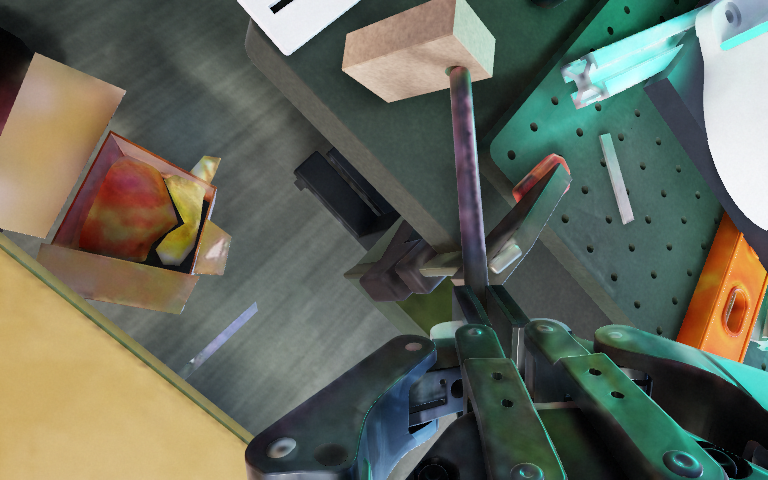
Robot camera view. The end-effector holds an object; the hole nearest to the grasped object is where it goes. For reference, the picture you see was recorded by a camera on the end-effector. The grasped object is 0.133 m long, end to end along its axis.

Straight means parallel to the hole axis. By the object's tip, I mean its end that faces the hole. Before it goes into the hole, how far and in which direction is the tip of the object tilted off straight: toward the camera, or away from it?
4° away from the camera
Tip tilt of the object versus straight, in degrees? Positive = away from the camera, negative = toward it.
+4°
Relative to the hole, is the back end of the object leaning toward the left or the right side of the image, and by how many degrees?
Toward the right side, 9 degrees
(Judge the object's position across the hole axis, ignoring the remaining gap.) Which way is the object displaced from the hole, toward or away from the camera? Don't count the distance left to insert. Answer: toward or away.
toward
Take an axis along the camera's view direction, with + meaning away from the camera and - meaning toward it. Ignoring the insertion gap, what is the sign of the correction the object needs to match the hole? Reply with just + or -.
+
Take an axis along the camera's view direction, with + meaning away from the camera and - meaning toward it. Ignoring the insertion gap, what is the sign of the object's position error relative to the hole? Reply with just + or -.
-
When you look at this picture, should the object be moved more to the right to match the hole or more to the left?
left
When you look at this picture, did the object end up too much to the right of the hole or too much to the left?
right
